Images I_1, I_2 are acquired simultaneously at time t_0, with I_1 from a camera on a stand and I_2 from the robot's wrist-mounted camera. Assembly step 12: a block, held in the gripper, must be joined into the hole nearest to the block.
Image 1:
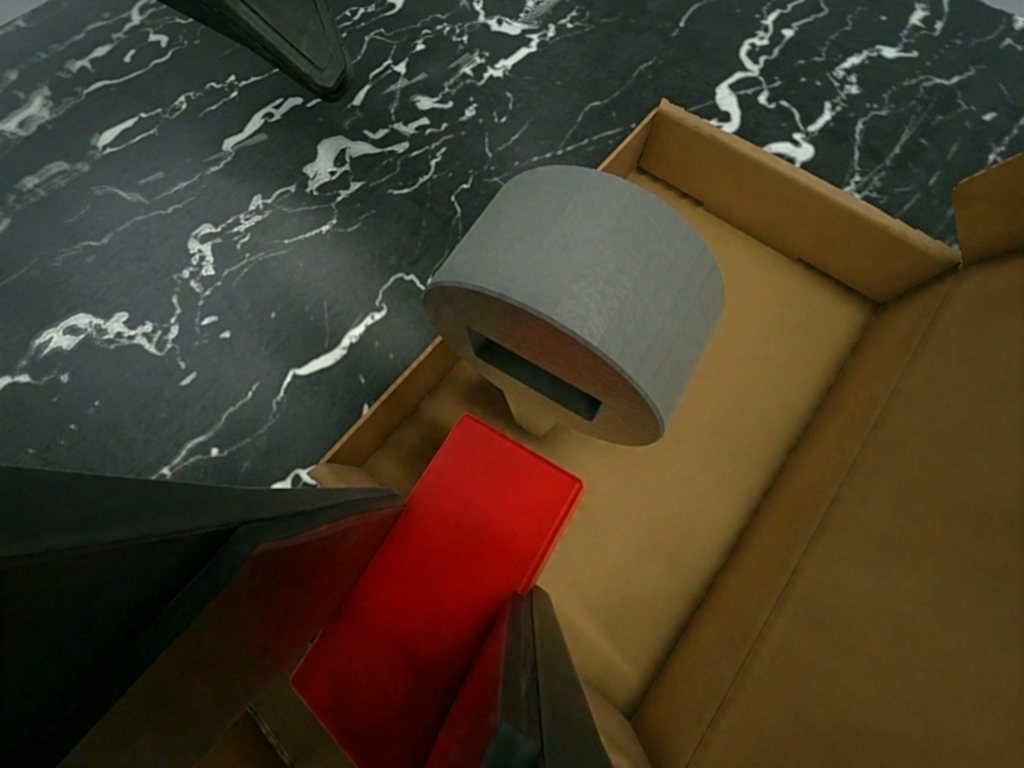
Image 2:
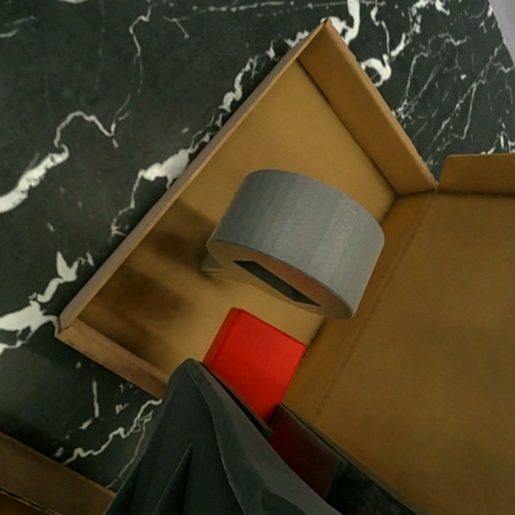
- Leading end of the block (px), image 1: (526, 449)
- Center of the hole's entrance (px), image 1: (532, 377)
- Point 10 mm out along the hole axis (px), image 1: (508, 414)
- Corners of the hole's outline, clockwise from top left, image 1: (464, 324), (607, 404), (590, 422), (475, 356)
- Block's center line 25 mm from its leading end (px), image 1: (462, 556)
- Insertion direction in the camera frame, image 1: [0.52, -0.82, 0.24]
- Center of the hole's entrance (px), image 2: (276, 283)
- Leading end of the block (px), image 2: (268, 325)
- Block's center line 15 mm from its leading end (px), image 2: (250, 362)
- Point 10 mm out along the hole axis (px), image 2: (264, 308)
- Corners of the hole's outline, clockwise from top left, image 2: (230, 260), (254, 261), (322, 307), (293, 301)
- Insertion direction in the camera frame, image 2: [0.45, -0.86, 0.25]
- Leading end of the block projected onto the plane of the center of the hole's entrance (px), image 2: (285, 291)
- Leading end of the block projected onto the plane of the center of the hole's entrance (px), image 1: (558, 396)
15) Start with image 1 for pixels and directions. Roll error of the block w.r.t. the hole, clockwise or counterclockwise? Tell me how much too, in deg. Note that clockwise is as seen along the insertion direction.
12.0° counterclockwise
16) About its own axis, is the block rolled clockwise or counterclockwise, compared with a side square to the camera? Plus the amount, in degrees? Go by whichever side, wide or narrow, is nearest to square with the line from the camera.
14.9° counterclockwise
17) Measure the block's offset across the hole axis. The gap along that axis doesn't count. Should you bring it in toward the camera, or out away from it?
In toward the camera
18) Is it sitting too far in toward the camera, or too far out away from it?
Too far out away from it
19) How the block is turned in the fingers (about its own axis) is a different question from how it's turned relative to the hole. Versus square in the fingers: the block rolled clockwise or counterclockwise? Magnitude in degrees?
12.0° counterclockwise
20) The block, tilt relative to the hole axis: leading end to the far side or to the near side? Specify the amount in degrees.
1.4° to the near side
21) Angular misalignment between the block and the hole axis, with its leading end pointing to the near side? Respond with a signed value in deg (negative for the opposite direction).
+1.4
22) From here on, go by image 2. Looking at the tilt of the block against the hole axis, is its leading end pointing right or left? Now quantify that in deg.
0.9° right
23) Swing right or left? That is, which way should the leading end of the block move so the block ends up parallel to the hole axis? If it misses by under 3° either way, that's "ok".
ok
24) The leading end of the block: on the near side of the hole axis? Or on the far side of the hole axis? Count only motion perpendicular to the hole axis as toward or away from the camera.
Far side
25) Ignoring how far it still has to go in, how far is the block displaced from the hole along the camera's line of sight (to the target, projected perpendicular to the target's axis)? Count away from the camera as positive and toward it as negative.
+6.4 mm
